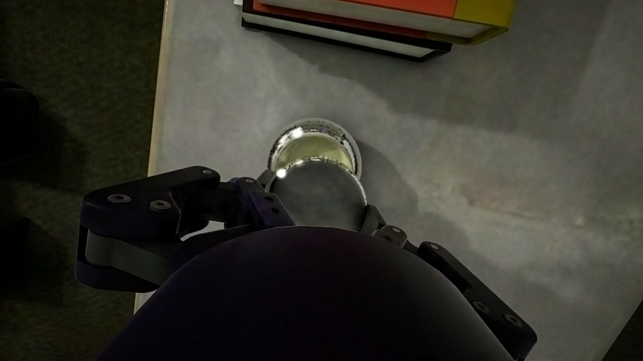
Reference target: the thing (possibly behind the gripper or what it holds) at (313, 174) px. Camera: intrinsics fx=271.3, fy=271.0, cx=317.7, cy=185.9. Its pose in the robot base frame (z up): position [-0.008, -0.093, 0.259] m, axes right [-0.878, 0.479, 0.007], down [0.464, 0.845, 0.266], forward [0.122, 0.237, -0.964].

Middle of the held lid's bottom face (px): (316, 202)
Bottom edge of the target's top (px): (313, 213)
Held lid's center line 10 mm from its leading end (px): (316, 207)
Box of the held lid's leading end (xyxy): [269, 155, 364, 245]
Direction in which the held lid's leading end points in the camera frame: [0.00, -0.25, 0.97]

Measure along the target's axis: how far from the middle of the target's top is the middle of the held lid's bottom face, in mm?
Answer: Can't tell exactly when looking along the axis: about 15 to 37 mm. A side view would settle it.
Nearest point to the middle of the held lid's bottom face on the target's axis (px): (312, 184)
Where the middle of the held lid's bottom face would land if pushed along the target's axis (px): (316, 190)
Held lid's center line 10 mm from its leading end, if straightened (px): (316, 207)

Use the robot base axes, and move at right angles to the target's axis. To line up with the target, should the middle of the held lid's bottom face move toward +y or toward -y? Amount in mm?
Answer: -y, 12.3 mm

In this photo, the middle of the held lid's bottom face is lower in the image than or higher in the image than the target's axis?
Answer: Lower

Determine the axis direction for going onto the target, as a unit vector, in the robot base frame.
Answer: [0.00, 0.00, -1.00]

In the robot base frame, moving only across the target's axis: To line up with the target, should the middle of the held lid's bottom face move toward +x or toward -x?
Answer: -x
